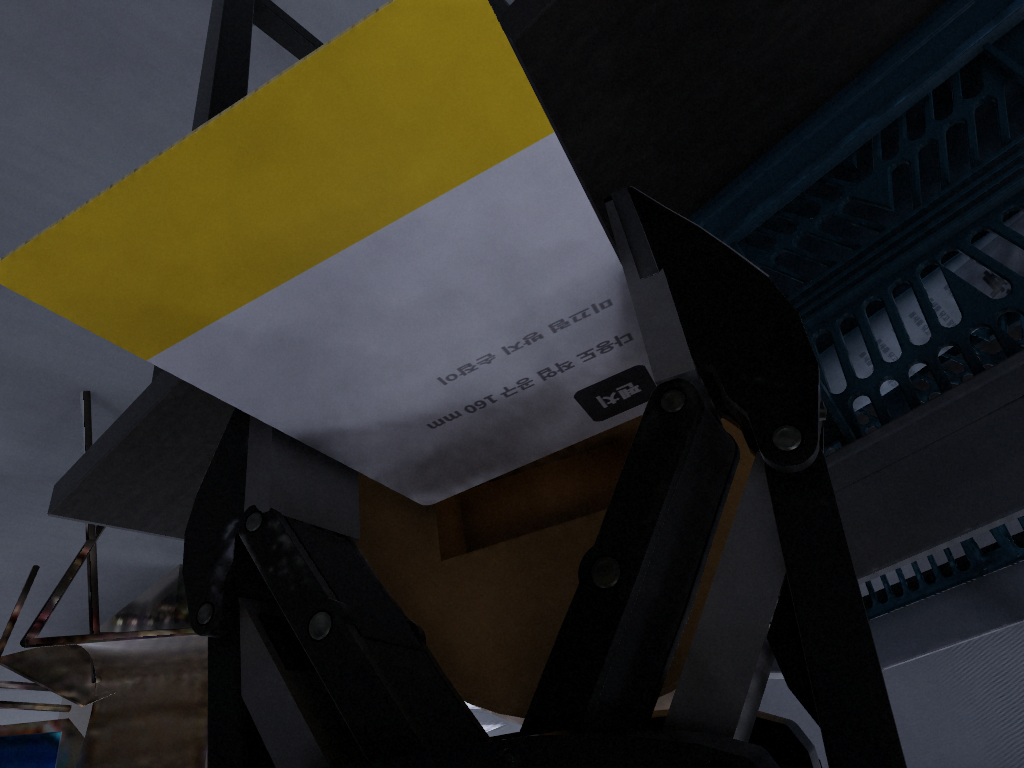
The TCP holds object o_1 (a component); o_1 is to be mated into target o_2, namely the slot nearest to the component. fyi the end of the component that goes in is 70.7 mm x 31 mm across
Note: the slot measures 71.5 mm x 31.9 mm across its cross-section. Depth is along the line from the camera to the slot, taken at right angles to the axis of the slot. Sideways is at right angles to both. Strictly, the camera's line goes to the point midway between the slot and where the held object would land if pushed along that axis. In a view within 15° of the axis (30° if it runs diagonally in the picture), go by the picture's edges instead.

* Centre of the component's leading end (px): (534, 403)
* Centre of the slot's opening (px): (554, 469)
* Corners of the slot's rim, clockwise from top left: (426, 459), (659, 382), (701, 480), (441, 561)
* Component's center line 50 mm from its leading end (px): (431, 298)
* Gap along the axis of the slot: 23 mm
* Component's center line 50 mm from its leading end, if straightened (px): (471, 271)
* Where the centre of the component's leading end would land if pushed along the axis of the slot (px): (554, 444)
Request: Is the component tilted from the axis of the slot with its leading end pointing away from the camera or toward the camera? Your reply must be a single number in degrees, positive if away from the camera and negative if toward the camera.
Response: 1
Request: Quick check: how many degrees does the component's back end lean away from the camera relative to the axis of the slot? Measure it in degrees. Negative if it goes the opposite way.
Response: -1
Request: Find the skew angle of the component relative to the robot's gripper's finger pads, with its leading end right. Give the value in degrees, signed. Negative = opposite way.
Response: 0
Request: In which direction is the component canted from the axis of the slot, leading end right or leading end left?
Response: Right
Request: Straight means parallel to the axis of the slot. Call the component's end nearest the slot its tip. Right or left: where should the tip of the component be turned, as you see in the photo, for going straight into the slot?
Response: left
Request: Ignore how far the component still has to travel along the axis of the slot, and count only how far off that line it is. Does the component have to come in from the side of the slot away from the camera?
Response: Yes
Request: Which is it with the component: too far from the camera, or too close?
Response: Too far from the camera, 7 mm.
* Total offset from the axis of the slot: 8 mm
